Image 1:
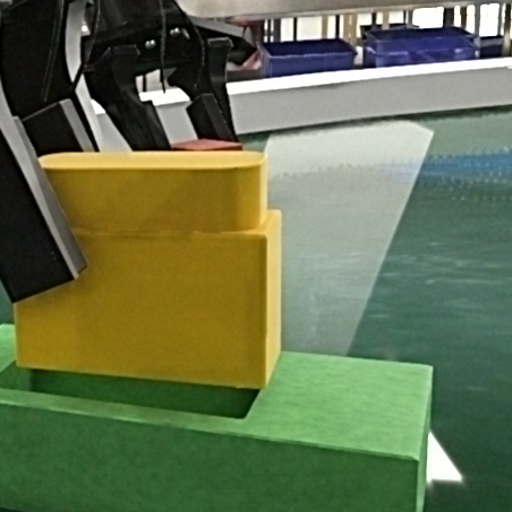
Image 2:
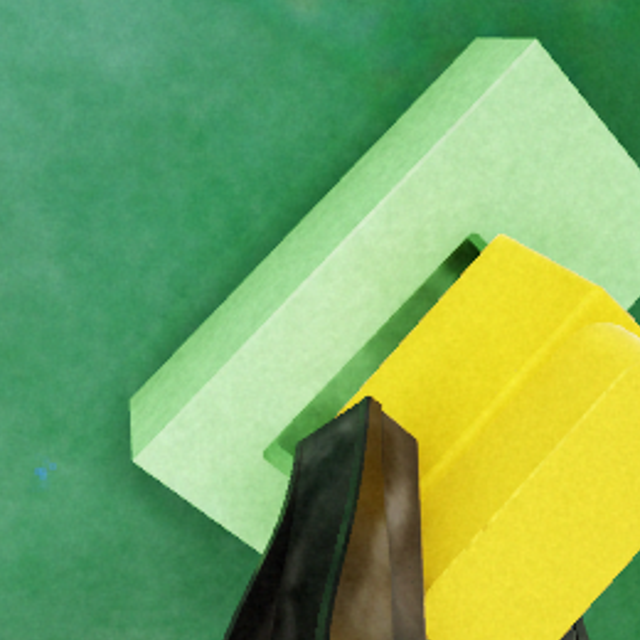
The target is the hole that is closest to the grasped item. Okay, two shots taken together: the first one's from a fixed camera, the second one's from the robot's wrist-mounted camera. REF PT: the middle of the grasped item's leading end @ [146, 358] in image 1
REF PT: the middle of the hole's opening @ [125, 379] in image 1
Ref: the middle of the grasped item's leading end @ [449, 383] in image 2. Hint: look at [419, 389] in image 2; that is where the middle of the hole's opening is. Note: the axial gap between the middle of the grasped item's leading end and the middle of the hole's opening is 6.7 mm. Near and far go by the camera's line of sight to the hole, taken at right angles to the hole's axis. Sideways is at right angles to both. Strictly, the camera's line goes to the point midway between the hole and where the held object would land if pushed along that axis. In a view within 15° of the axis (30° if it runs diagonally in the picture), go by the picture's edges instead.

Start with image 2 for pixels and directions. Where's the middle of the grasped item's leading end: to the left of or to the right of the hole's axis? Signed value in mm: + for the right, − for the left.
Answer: 5.9

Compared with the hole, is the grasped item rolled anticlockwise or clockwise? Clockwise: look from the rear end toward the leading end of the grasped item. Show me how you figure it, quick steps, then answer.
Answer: Across its leading end, its midline runs from [353, 490] to [545, 275]
Matched to the hole, that would run from [349, 487] to [549, 278]
So it's rolled about 2° anticlockwise
=> anticlockwise

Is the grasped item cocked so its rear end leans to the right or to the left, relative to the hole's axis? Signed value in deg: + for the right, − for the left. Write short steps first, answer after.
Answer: Leading end at [449, 383]
50 mm back along its center line: [565, 508]
If it were straight, that would be at [567, 505]
The difference has a component of 3.0 px to the left
At about 6.16 px/mm, that's 3.0 / 6.16 = 0.5 mm
Its rear end leans asin(0.5 / 50) = 1° that way, so its leading end points to the right
=> -1

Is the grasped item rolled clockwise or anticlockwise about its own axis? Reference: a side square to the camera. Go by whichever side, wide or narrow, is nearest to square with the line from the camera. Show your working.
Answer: Across its leading end, its midline runs from [353, 490] to [545, 275]
Square to the camera, that would run from [343, 482] to [553, 284]
So it's rolled about 6° anticlockwise
=> anticlockwise

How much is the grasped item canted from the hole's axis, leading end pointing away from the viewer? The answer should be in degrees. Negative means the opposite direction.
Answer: 0

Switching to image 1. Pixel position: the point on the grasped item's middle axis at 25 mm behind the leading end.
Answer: [145, 269]

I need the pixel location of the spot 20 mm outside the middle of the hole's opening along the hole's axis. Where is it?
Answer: [124, 309]

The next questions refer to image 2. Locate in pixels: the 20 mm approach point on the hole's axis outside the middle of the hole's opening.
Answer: [454, 429]

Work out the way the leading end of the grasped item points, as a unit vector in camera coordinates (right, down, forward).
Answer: [-0.27, -0.25, 0.93]

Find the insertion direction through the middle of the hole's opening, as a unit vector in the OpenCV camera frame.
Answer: [-0.28, -0.24, 0.93]

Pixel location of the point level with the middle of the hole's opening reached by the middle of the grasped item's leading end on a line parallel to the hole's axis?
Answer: [438, 371]

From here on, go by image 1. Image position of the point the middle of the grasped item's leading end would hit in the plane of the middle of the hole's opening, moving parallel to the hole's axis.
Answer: [147, 382]
